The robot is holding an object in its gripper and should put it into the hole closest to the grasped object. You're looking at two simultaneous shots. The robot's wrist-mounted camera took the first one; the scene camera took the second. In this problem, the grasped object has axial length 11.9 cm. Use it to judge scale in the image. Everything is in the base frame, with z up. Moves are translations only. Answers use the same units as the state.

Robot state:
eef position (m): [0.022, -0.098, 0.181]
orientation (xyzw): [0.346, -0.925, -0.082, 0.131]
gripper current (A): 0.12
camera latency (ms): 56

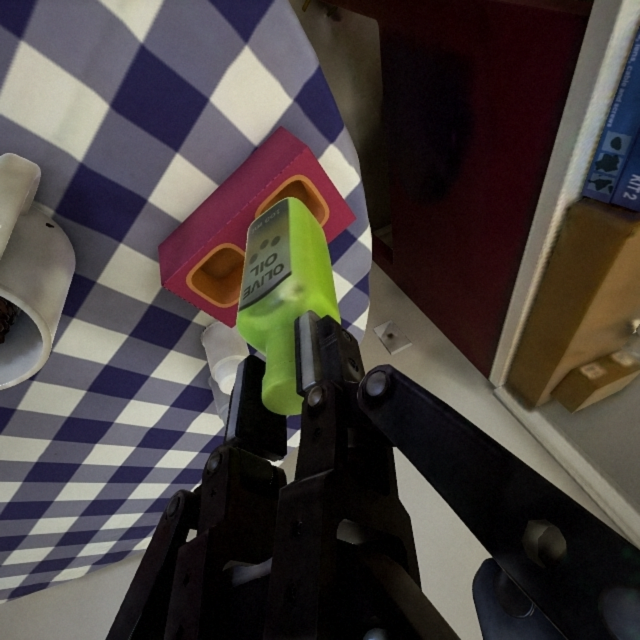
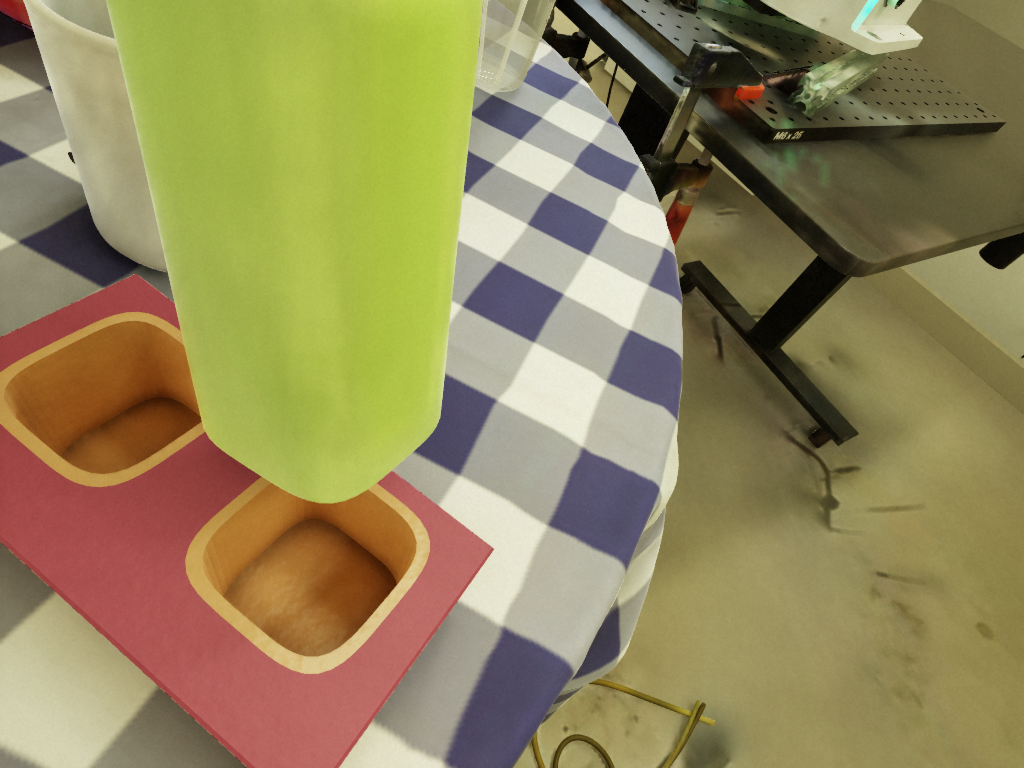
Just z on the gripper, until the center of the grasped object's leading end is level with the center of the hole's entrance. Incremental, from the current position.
[0.000, 0.000, -0.032]

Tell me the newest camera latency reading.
56 ms
